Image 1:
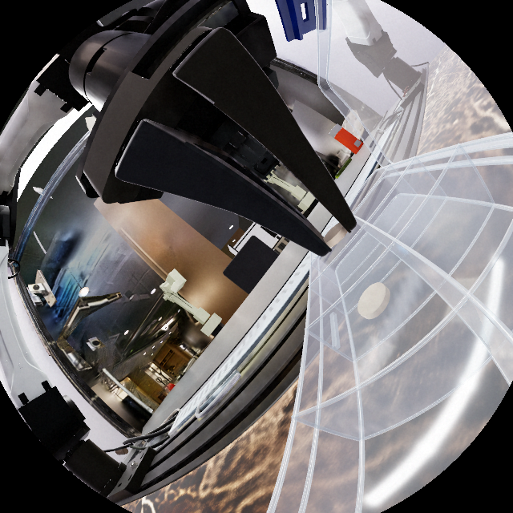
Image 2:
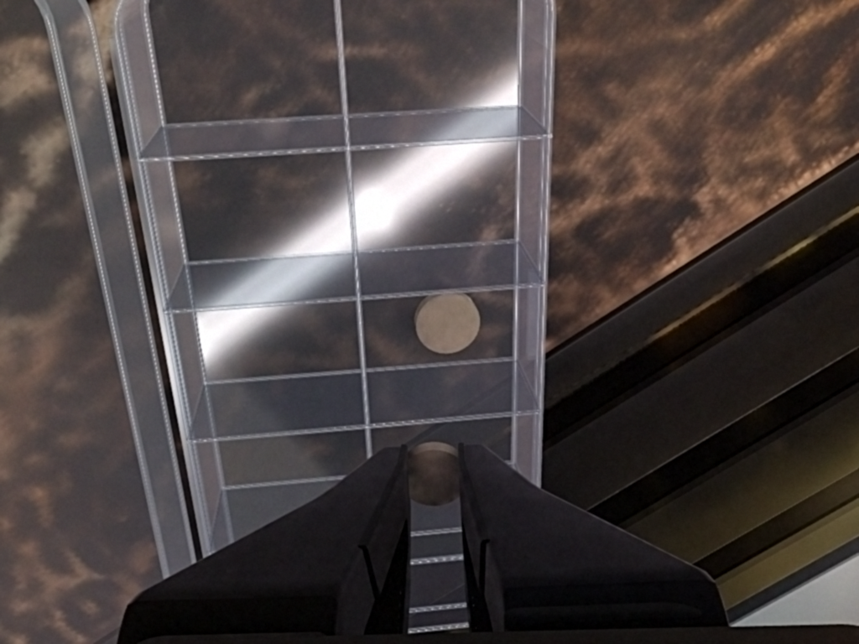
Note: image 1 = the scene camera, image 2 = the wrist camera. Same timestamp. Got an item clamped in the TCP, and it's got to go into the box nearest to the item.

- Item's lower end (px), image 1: (339, 239)
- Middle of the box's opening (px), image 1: (333, 247)
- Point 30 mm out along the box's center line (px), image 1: (275, 200)
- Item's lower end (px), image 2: (433, 466)
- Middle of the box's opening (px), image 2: (456, 476)
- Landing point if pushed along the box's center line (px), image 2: (433, 462)
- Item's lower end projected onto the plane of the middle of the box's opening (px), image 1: (341, 241)

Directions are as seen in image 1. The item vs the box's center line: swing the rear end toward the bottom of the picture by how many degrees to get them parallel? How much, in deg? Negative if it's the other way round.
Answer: +6

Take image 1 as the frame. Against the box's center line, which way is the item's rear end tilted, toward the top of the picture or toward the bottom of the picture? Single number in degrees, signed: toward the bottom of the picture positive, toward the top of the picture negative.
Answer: -6

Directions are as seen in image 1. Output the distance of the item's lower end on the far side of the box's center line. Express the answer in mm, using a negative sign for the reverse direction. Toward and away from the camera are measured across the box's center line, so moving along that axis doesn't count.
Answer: -4.0

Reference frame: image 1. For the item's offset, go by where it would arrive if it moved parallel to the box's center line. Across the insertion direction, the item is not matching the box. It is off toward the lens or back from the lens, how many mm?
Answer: Toward the lens, 4.0 mm.

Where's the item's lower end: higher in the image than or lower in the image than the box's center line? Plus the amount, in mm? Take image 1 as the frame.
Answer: 3.8 mm higher

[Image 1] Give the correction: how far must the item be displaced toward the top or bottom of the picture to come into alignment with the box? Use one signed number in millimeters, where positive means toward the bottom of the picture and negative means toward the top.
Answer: +3.8 mm
